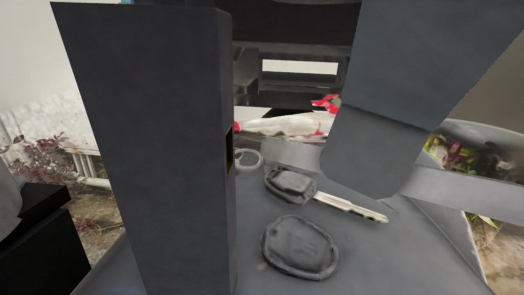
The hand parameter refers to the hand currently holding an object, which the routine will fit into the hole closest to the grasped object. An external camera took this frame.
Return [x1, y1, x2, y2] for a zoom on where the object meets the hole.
[190, 80, 340, 230]
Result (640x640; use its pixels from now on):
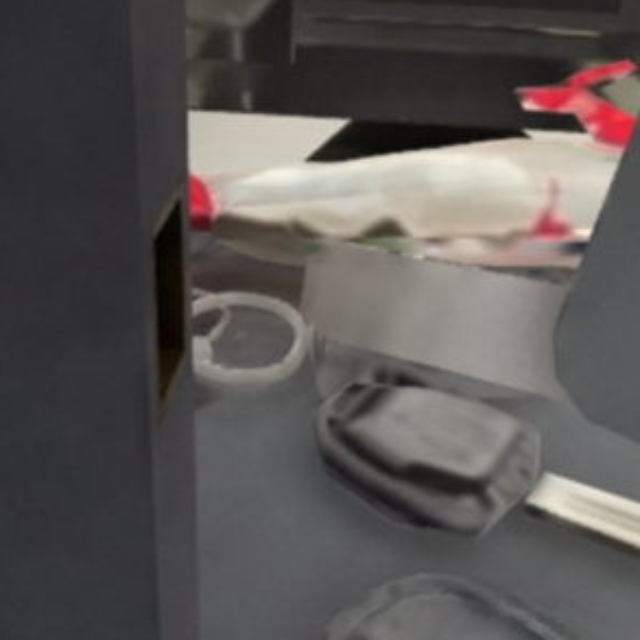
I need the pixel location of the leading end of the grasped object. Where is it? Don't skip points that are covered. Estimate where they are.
(308, 283)
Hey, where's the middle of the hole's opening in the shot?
(170, 300)
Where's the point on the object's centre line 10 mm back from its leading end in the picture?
(418, 308)
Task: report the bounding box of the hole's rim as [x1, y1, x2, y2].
[153, 196, 184, 406]
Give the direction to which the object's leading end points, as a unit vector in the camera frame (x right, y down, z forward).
[-0.88, -0.20, 0.43]
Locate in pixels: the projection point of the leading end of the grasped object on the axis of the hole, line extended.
(299, 310)
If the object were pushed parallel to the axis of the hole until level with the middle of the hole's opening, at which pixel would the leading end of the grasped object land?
(190, 274)
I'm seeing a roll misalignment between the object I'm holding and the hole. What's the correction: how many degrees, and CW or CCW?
21° CCW
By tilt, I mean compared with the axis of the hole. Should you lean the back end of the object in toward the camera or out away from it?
away
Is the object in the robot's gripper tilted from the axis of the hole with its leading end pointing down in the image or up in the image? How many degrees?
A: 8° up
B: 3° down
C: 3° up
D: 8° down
A
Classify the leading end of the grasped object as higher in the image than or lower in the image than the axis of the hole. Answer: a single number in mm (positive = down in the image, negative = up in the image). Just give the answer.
-2
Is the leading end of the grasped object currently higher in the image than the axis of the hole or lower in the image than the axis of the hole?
Higher
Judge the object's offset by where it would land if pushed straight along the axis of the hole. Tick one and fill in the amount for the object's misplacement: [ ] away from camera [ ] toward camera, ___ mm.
Away from camera, 7 mm
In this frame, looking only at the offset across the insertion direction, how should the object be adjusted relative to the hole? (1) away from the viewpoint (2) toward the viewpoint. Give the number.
2
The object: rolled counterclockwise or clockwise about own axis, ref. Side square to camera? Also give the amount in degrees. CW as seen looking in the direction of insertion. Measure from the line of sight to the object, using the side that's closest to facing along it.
8° counterclockwise
